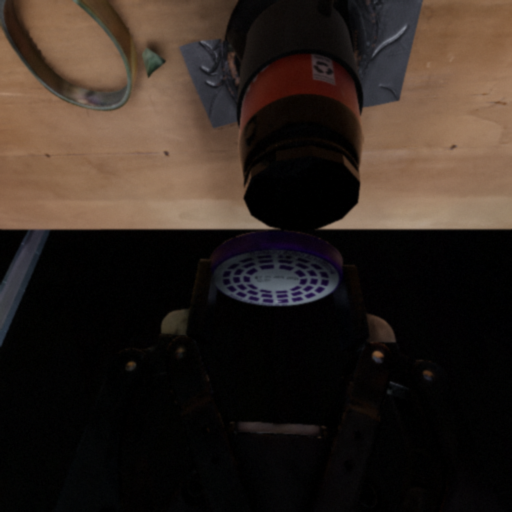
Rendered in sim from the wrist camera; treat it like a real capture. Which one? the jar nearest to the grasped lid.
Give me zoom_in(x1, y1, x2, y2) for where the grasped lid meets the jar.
zoom_in(160, 90, 440, 370)
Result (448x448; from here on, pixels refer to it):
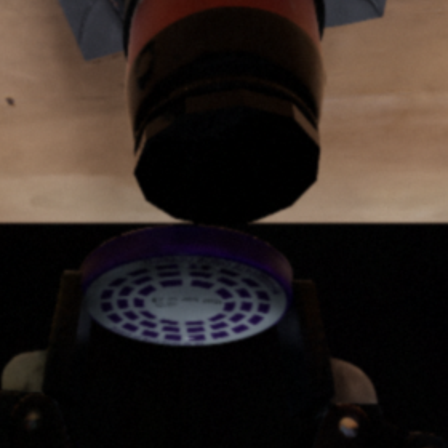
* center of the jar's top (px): (224, 177)
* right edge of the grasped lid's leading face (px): (291, 283)
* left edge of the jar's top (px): (134, 180)
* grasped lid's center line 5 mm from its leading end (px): (184, 299)
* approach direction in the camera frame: [0.04, -0.89, 0.46]
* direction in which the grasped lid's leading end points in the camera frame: [0.04, -0.86, 0.51]
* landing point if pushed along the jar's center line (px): (185, 199)

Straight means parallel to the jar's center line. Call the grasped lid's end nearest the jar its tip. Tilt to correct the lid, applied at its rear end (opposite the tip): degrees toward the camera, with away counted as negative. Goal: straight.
-3°

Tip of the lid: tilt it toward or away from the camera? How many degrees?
Toward, 3°

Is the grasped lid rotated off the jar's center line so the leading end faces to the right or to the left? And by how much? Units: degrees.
1° left

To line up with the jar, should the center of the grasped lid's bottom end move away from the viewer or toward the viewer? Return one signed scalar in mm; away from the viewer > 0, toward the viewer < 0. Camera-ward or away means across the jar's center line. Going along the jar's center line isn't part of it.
-11.8

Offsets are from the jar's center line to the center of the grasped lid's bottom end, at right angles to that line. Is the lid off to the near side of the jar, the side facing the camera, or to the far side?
far
